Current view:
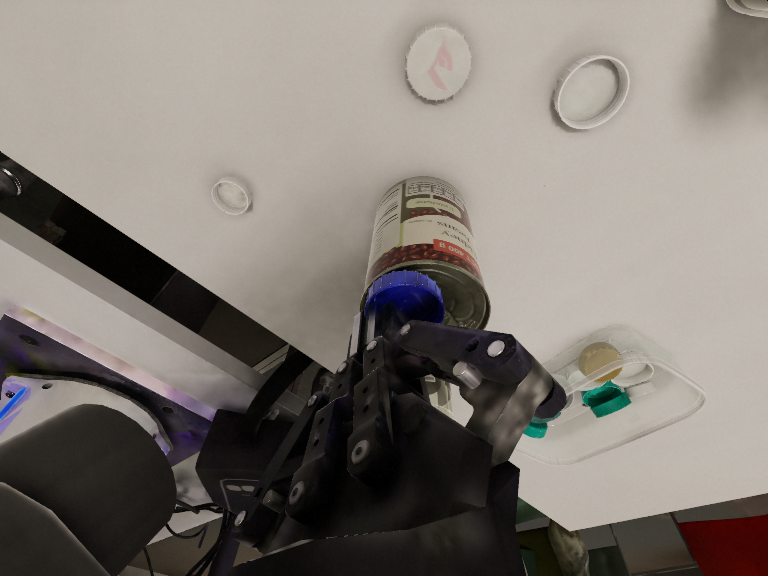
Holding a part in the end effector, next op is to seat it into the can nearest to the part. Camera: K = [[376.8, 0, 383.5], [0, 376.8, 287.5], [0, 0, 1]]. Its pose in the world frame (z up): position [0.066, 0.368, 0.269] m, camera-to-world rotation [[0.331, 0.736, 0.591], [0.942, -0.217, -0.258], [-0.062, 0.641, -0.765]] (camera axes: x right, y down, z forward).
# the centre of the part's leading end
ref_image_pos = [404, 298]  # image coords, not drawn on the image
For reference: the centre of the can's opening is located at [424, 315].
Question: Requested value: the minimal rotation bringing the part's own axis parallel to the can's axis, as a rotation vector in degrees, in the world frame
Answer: [1, -2, 0]

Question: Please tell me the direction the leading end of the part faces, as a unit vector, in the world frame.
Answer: [-0.04, -0.02, -1.00]

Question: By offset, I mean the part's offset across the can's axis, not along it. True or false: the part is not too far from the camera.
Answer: True

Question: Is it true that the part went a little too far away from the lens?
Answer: No

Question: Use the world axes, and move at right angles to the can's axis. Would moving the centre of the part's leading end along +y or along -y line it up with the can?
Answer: +y

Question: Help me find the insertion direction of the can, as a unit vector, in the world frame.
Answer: [0.00, 0.00, -1.00]

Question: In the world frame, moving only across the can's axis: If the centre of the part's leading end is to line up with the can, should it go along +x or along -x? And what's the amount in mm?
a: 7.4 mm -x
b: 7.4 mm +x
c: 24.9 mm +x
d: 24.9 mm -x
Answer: c

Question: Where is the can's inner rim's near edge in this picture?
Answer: [425, 264]

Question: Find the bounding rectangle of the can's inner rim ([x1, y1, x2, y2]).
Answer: [361, 264, 489, 356]

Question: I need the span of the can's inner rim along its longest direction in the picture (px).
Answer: 128

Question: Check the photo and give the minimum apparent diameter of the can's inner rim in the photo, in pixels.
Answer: 92

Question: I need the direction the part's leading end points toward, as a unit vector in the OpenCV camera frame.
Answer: [0.03, -0.66, 0.75]

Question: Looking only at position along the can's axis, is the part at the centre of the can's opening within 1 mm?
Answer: no

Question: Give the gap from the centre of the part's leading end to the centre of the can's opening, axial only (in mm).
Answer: 11.1

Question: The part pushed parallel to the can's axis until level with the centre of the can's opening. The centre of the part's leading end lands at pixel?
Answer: [404, 284]
